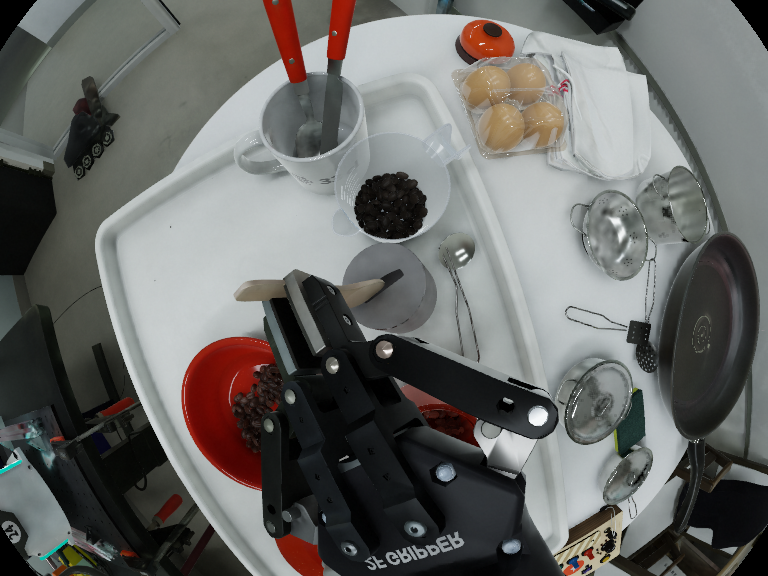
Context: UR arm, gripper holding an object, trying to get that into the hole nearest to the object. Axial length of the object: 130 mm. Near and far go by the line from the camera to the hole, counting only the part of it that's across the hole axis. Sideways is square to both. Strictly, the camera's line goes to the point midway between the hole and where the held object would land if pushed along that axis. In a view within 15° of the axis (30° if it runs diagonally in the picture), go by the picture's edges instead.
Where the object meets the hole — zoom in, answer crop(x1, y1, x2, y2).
crop(320, 230, 430, 340)
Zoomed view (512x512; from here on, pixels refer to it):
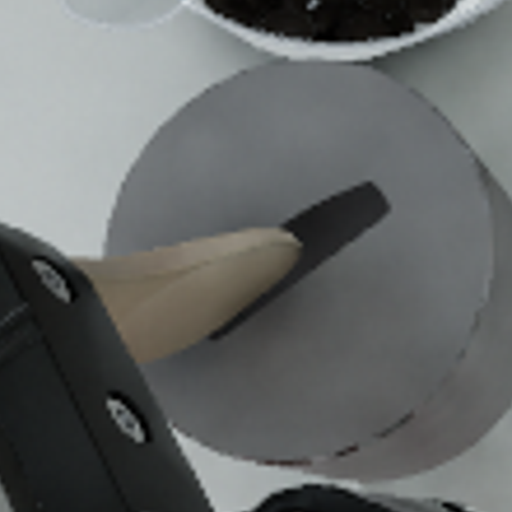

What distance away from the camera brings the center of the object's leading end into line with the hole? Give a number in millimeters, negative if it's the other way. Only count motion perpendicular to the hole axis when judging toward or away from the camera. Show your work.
Leading end at [249, 296], hole at [287, 255]
Gap along the axis ≈ 0.8 mm
Pushed straight in, it lands at [250, 297]
Its miss has a component of 11.3 px away from the camera
Scale that way ≈ 5.95 px/mm
Offset = 11.3 / 5.95 = 1.9 mm
Final answer: -1.9

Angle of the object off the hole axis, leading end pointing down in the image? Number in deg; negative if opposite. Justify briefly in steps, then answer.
Leading end at [249, 296]
30 mm back along its center line: [167, 294]
If it were straight, that would be at [168, 256]
The difference has a component of 33.9 px down in the image
At about 7.41 px/mm, that's 33.9 / 7.41 = 4.6 mm
Its back end leans asin(4.6 / 30) = 9° that way, so its leading end points up in the image
Final answer: -9

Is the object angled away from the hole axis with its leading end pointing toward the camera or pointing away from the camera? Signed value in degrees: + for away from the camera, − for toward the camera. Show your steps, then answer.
Leading end at [249, 296]
30 mm back along its center line: [167, 294]
If it were straight, that would be at [168, 256]
The difference has a component of 15.6 px toward the camera
At about 6.6 px/mm, that's 15.6 / 6.6 = 2.4 mm
Its back end leans asin(2.4 / 30) = 5° that way, so its leading end points away from the camera
Final answer: 5
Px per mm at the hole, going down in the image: 6.5
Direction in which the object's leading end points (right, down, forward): [0.34, 0.03, 0.94]
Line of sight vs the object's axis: 22°
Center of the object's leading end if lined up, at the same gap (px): [285, 254]
